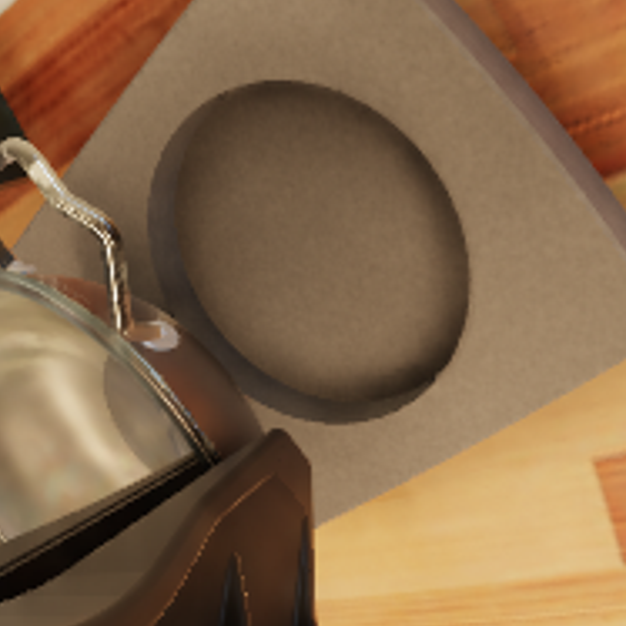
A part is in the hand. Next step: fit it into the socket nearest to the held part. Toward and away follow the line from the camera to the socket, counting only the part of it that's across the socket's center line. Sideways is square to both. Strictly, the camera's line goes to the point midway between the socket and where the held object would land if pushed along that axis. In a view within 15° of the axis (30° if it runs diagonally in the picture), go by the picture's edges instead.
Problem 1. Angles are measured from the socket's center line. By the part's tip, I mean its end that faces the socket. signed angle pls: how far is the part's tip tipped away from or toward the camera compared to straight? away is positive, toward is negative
-10°
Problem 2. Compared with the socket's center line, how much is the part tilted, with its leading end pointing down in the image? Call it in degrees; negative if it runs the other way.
0
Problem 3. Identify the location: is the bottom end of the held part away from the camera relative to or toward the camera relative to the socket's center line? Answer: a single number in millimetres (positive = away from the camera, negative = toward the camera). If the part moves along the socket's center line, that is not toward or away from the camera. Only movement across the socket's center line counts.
27.9
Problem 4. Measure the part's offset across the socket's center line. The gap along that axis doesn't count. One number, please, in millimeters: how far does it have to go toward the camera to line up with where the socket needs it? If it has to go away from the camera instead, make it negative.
+27.9 mm
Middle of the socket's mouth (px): [295, 261]
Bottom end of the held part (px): [168, 419]
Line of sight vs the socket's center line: 34°
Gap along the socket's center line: 32.5 mm
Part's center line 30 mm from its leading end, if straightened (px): [77, 491]
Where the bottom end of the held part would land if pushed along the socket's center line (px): [246, 357]
